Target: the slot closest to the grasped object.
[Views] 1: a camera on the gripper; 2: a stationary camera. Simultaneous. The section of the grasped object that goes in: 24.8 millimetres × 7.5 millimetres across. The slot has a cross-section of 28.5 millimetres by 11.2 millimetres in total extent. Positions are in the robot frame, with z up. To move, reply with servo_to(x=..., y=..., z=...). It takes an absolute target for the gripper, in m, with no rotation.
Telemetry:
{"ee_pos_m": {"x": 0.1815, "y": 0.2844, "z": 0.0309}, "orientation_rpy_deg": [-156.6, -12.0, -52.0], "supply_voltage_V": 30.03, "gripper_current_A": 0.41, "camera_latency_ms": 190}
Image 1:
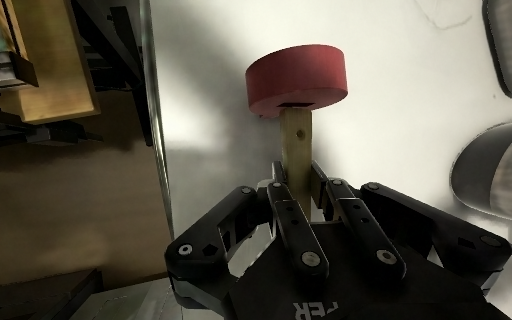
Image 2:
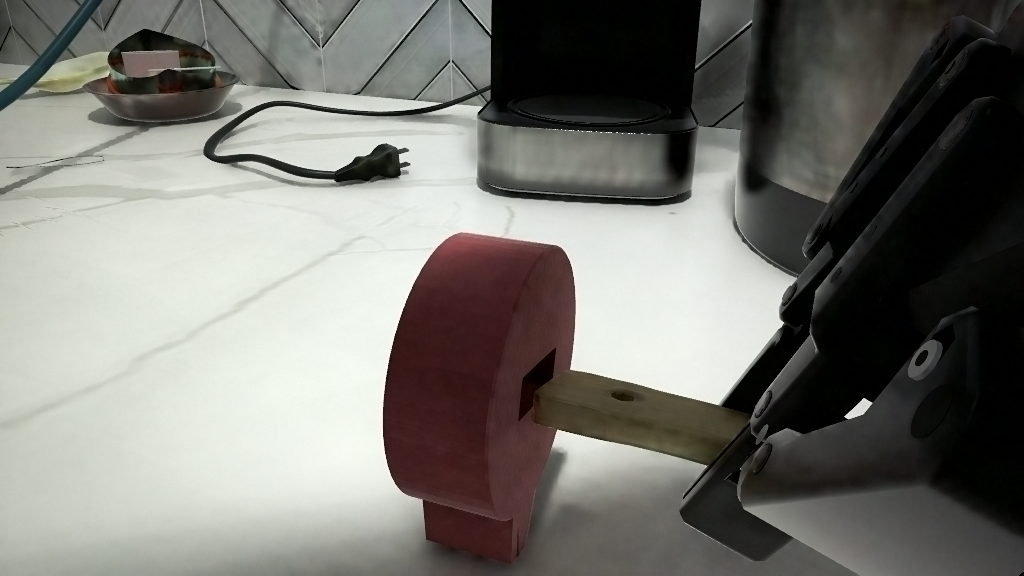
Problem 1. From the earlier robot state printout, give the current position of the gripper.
{"x": 0.1815, "y": 0.2844, "z": 0.0309}
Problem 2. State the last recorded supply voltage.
30.03 V
